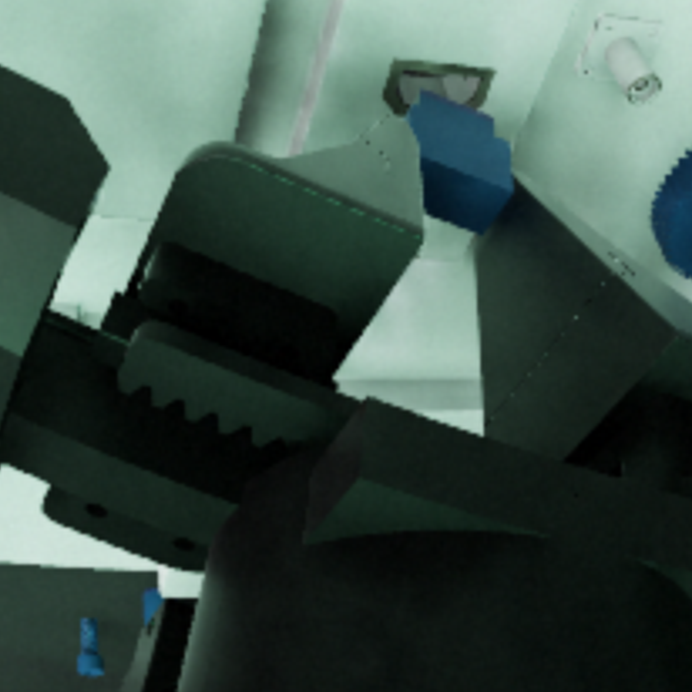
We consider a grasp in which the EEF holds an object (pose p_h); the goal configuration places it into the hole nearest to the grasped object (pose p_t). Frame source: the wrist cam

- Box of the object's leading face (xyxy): [411, 89, 493, 140]
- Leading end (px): [449, 117]
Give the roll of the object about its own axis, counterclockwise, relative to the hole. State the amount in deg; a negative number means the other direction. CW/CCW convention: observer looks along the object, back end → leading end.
-6
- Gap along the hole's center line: 12.1 mm
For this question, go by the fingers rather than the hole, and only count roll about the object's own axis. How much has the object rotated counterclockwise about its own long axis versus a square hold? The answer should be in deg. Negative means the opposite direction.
3
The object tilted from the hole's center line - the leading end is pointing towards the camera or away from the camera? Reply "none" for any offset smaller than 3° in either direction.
Away
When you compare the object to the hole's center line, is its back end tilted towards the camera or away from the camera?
Towards
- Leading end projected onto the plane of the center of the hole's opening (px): [436, 80]
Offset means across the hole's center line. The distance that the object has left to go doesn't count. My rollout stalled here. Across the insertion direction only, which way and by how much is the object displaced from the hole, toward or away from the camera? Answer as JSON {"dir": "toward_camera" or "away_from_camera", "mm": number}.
{"dir": "toward_camera", "mm": 2.8}
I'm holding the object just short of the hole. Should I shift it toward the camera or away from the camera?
I should shift it away from the camera.
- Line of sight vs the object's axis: 32°
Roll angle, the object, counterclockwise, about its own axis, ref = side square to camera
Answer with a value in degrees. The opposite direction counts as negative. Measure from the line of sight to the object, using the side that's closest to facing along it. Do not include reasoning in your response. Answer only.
-24
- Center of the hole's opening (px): [435, 91]
